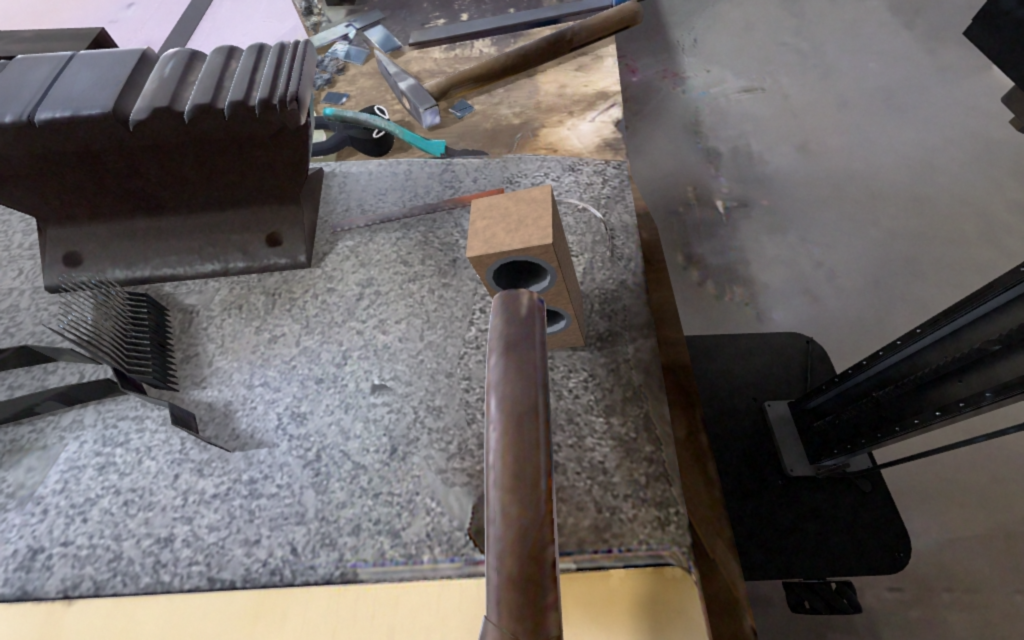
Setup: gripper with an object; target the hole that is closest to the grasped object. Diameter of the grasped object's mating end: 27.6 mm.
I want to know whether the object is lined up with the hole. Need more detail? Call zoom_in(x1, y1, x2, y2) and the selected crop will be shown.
zoom_in(400, 200, 700, 500)
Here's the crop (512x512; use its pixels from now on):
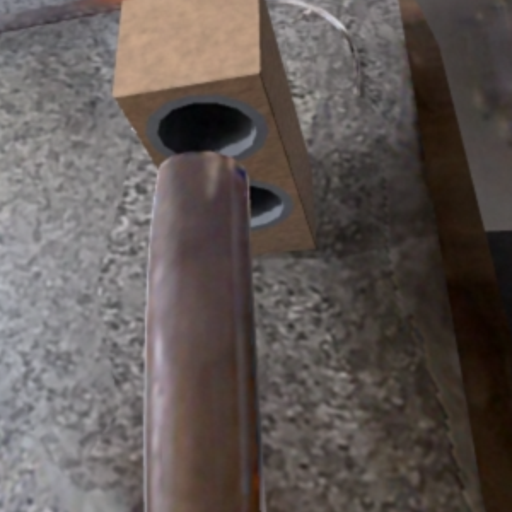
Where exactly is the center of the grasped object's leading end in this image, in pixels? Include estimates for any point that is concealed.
(202, 174)
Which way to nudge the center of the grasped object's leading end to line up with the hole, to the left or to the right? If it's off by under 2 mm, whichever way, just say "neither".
neither
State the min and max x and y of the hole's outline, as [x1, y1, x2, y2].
[157, 102, 256, 159]
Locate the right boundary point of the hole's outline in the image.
(256, 134)
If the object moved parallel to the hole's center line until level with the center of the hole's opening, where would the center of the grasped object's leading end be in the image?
(203, 130)
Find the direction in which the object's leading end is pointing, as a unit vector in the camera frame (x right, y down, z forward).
[0.02, -0.87, 0.50]
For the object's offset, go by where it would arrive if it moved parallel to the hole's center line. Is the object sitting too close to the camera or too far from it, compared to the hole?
Too close
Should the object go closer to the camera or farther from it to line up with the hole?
Farther
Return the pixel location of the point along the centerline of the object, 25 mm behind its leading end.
(201, 254)
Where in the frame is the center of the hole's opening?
(206, 133)
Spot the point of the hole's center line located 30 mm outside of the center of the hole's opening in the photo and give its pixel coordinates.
(204, 222)
